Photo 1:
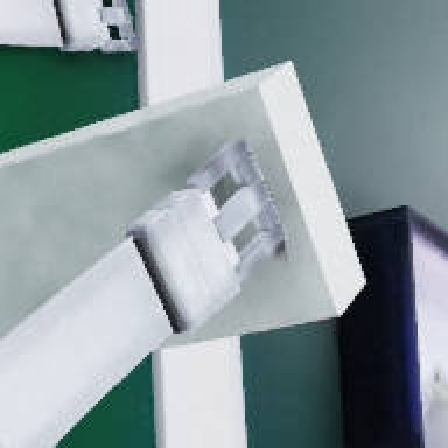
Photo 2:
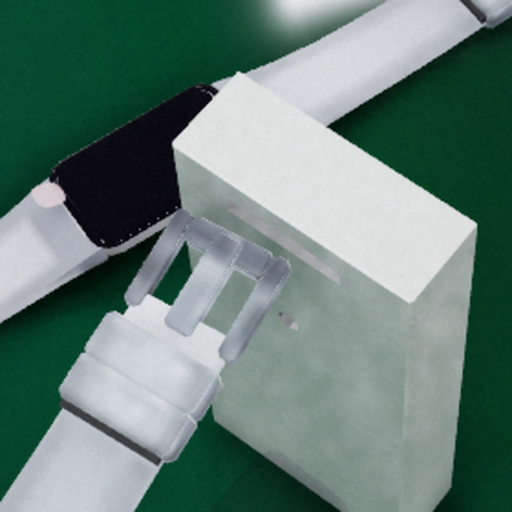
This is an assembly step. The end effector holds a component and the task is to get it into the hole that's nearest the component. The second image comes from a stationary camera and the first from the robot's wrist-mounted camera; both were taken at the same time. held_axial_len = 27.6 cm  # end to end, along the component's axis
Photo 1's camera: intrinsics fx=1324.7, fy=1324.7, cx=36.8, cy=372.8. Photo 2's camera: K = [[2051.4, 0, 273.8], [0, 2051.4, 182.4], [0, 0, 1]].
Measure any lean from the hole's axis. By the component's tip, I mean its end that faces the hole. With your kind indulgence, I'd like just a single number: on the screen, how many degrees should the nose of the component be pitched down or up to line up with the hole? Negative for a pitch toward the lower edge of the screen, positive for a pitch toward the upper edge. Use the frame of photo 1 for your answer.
-9°

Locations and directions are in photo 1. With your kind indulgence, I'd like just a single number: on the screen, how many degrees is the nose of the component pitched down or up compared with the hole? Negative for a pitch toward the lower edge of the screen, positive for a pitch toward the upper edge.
+9°

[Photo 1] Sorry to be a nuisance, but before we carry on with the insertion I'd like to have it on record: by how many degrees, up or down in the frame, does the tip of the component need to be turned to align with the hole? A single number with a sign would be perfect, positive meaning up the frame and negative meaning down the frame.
-9°

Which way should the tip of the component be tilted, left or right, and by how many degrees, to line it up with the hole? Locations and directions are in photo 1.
Left, 9 degrees

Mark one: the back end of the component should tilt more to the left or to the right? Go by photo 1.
right

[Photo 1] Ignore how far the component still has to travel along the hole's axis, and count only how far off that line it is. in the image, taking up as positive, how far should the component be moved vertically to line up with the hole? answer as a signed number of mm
-5.9 mm

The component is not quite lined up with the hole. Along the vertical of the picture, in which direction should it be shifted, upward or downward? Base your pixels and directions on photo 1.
Downward

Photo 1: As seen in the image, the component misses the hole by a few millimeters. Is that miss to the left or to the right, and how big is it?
To the right, 1.3 mm

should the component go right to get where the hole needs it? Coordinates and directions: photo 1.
no
